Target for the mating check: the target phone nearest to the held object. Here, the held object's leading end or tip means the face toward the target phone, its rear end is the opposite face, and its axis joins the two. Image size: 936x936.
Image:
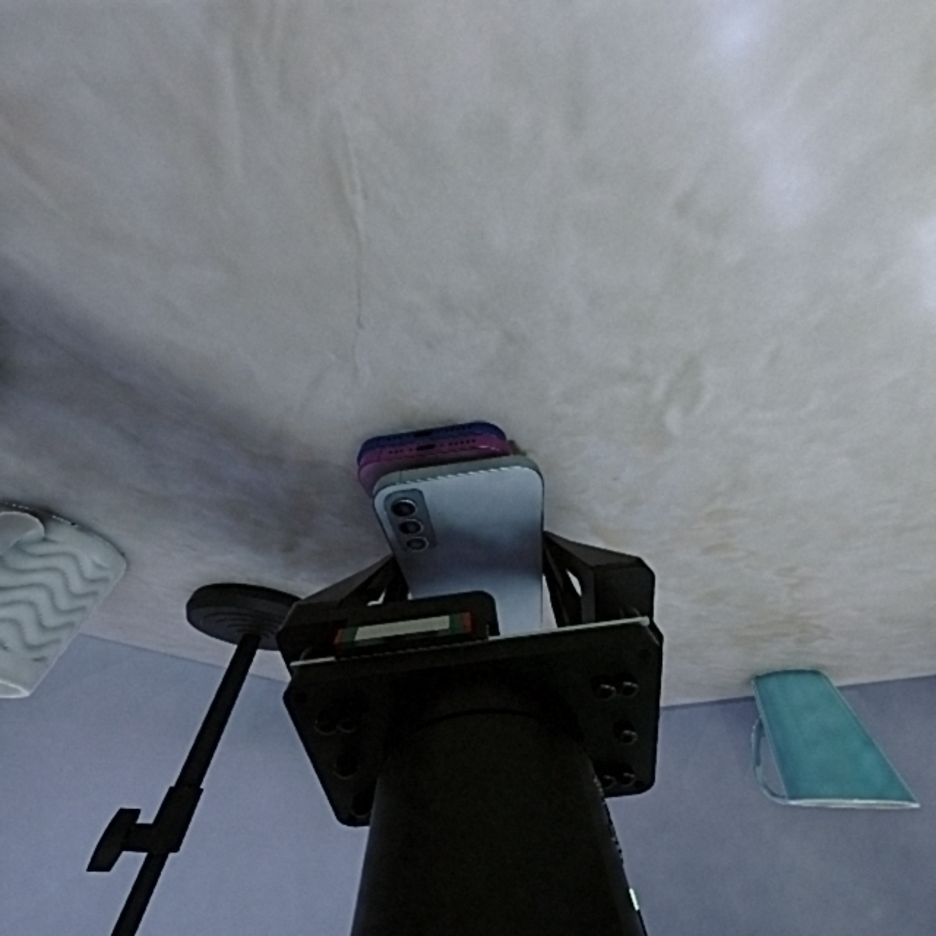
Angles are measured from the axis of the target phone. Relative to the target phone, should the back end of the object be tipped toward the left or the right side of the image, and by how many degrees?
Toward the left side, 6.2 degrees

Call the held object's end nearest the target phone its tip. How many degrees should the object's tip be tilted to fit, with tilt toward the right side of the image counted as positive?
6.2°

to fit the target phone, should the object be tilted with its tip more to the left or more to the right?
right

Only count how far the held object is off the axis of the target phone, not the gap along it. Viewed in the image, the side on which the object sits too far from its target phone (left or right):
Right

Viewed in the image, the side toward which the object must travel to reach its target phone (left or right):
Left

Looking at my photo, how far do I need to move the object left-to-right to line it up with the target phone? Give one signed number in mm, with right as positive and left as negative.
-5.7 mm

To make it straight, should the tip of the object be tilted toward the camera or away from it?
The tip should be tilted 5.6° toward the camera.

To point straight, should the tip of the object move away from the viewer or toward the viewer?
toward

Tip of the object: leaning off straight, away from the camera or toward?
Away

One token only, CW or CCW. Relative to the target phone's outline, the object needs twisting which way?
CCW

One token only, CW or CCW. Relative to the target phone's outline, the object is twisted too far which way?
CW
